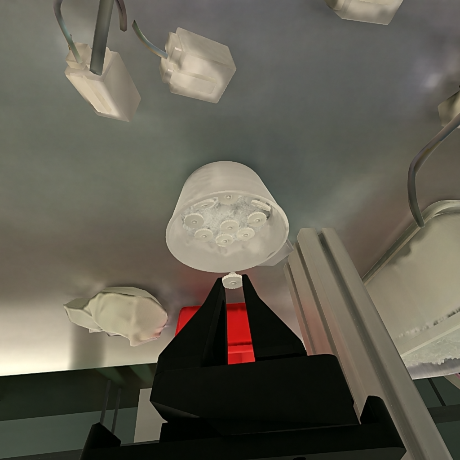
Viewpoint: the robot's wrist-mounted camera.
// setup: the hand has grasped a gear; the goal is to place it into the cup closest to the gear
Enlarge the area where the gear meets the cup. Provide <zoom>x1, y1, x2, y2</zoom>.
<zoom>130, 150, 330, 350</zoom>
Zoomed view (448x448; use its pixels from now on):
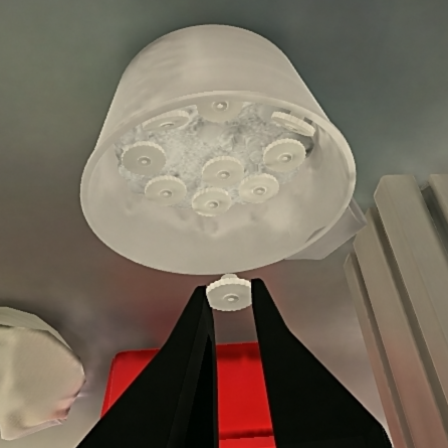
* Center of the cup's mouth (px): [220, 201]
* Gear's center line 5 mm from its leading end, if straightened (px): [230, 292]
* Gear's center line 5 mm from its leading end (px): [230, 292]
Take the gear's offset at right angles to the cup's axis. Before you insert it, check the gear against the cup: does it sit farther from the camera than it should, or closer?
Farther
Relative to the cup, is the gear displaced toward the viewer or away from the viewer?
Away from the viewer
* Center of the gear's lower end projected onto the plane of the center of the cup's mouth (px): [220, 207]
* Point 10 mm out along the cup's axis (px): [223, 224]
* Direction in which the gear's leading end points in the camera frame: [-0.06, -0.73, 0.68]
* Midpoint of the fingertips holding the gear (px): [231, 295]
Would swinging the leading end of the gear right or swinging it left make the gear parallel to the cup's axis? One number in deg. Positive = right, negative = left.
-2
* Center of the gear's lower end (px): [229, 278]
